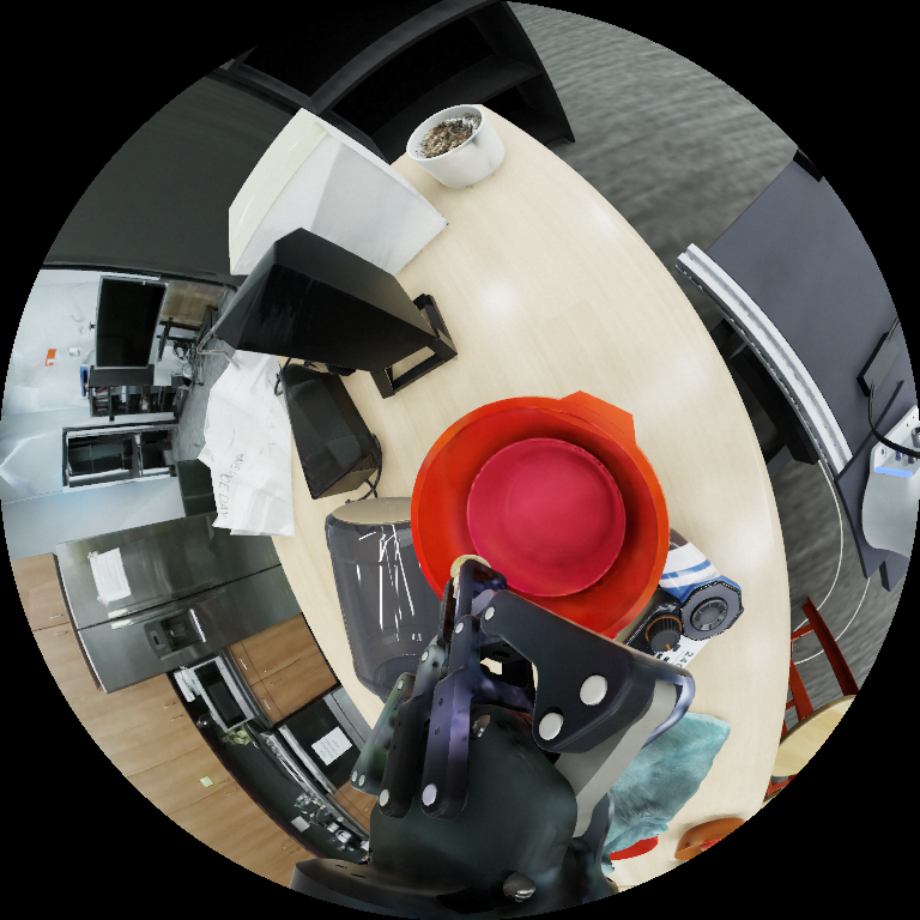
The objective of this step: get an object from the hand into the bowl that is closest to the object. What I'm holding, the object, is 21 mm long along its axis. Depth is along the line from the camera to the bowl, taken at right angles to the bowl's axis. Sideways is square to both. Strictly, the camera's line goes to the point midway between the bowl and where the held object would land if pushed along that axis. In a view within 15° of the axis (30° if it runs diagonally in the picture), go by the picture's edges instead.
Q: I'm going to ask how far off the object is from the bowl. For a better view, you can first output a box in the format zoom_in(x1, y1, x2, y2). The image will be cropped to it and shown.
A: zoom_in(250, 300, 690, 740)
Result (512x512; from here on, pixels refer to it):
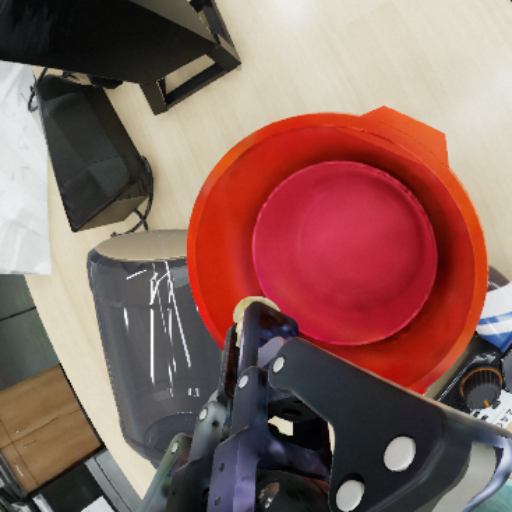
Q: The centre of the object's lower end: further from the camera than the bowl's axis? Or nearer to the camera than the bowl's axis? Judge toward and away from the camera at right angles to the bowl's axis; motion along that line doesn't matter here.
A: Further
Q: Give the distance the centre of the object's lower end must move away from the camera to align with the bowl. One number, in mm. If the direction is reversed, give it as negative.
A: -23
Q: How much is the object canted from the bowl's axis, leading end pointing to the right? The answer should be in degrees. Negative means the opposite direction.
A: -15
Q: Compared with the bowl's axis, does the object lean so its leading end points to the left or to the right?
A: Left
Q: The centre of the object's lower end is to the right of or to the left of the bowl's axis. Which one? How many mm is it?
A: 7 mm left
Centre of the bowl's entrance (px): (319, 281)
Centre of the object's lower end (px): (258, 317)
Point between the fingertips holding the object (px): (262, 326)
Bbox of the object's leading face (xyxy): [234, 296, 282, 337]
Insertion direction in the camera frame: [0.49, -0.10, 0.87]
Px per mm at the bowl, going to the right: 2.2
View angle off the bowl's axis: 27°
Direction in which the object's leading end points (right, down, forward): [0.24, -0.20, 0.95]
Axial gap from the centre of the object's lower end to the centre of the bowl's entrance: 20 mm
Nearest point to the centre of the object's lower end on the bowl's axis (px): (302, 298)
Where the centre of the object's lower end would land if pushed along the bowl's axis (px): (277, 300)
